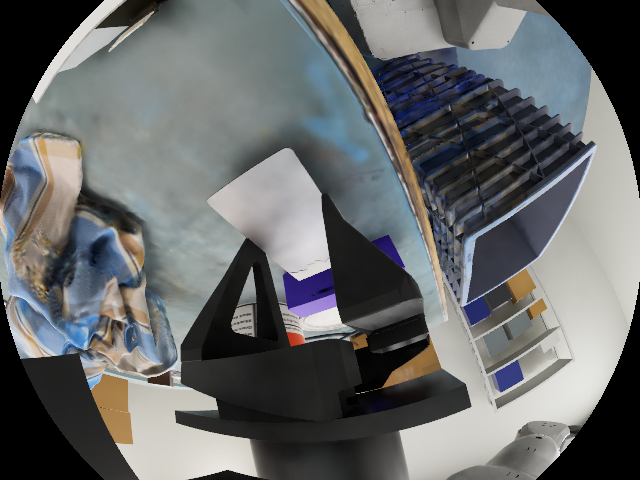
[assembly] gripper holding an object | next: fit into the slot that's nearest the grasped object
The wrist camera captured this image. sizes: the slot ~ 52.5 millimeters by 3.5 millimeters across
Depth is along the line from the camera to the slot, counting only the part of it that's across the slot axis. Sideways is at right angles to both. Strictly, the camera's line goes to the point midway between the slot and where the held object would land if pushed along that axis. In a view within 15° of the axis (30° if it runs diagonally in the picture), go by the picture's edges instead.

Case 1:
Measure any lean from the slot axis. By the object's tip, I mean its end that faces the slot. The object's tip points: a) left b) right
b
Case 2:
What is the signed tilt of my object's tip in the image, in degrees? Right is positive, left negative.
7°
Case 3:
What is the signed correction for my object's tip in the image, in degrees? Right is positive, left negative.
-7°
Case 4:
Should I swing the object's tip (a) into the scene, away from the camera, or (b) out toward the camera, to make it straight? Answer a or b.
a
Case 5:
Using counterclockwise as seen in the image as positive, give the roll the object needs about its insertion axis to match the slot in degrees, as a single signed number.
2
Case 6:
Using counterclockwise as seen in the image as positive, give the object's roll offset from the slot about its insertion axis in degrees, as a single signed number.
-2
